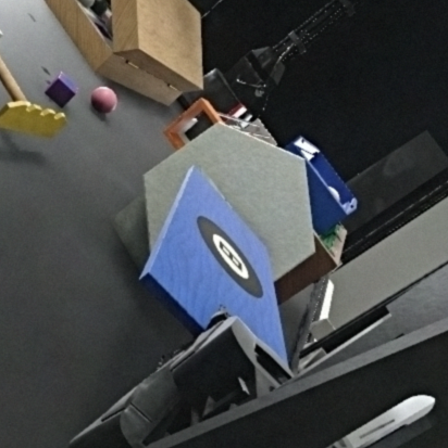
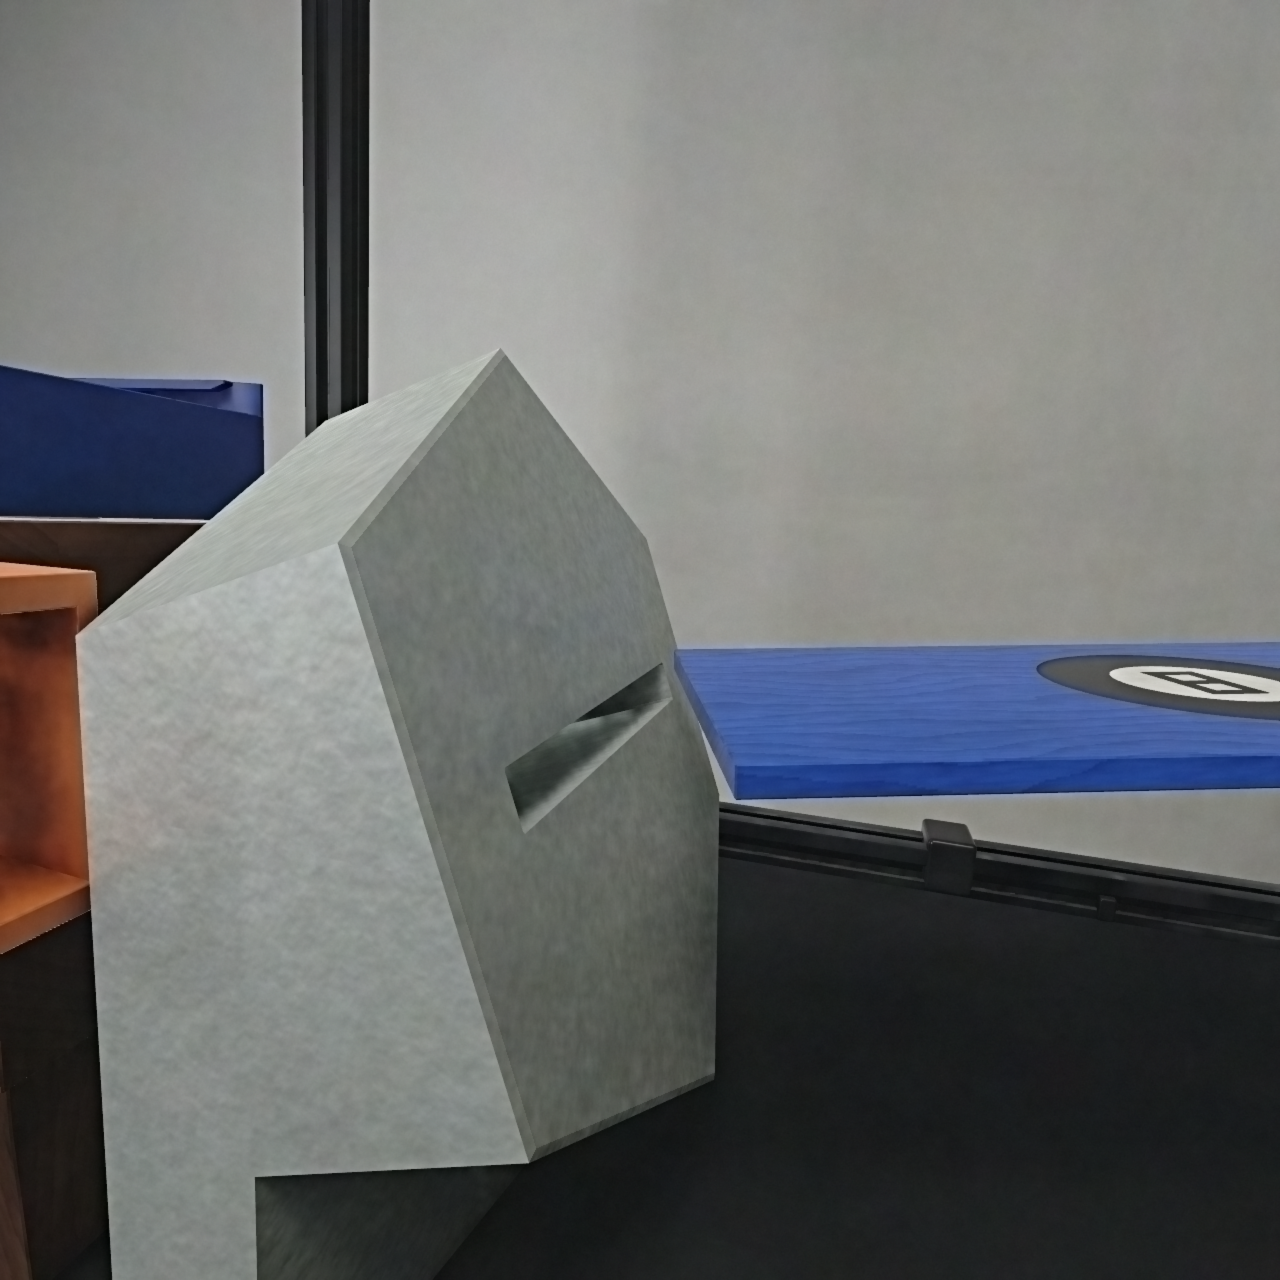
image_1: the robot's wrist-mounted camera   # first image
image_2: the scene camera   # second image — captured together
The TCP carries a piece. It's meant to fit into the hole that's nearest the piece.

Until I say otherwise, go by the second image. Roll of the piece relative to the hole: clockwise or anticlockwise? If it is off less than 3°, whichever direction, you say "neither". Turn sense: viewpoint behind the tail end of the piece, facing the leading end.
Anticlockwise

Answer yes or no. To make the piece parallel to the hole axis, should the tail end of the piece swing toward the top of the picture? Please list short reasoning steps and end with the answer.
Leading end at [695, 702]
50 mm back along its center line: [960, 698]
If it were straight, that would be at [981, 635]
The difference has a component of 60.8 px toward the bottom of the picture
At about 5.72 px/mm, that's 60.8 / 5.72 = 10.6 mm
Its tail end leans asin(10.6 / 50) = 12° that way, so its leading end points toward the top of the picture
=> Yes

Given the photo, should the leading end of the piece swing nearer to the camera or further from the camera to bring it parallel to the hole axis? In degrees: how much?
21° further
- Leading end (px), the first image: [229, 210]
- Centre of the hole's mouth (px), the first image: [228, 213]
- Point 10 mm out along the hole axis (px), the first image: [228, 211]
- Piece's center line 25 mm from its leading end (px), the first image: [228, 220]
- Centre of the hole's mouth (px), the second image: [613, 723]
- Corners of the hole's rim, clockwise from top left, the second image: [503, 768], [662, 662], [672, 699], [523, 834]
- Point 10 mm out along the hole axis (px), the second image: [662, 712]
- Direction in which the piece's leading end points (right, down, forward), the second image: [-1.00, 0.01, -0.05]
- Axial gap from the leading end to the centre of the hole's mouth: 16.6 mm
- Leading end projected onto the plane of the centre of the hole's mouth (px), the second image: [613, 722]
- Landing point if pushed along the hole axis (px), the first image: [228, 213]
